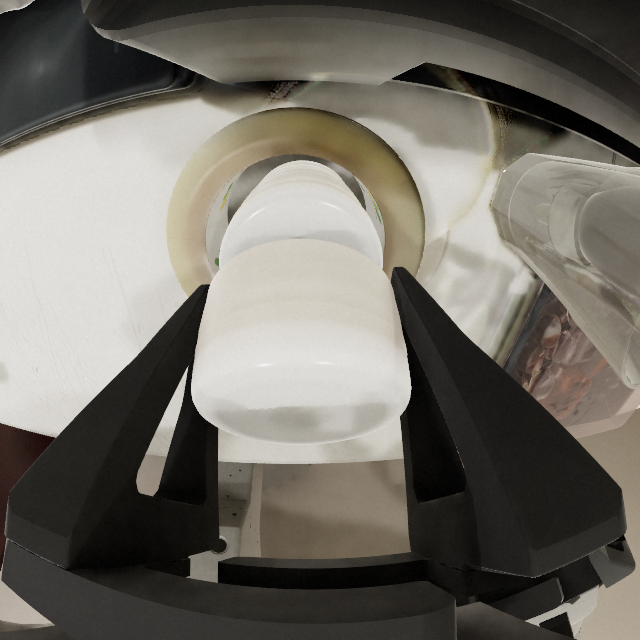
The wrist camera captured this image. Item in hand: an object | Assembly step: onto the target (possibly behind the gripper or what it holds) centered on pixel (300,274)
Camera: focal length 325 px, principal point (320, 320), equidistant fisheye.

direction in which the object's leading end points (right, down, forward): [-0.04, -0.80, 0.60]
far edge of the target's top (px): (300, 339)
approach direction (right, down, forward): [-0.05, -0.56, 0.83]
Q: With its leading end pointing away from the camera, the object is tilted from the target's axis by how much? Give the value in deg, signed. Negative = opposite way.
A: -19
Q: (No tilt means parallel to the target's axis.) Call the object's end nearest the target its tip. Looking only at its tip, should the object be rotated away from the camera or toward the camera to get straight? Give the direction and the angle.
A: Away from the camera, 19°
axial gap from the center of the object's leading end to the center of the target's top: 11.1 mm
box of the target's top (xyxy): [220, 193, 381, 339]
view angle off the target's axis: 26 deg
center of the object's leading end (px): (300, 312)
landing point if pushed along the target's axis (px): (301, 293)
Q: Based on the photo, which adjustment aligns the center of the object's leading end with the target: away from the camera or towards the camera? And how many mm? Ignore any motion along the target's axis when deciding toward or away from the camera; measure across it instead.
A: 6.8 mm towards
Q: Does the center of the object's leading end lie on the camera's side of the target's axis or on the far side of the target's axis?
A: far side
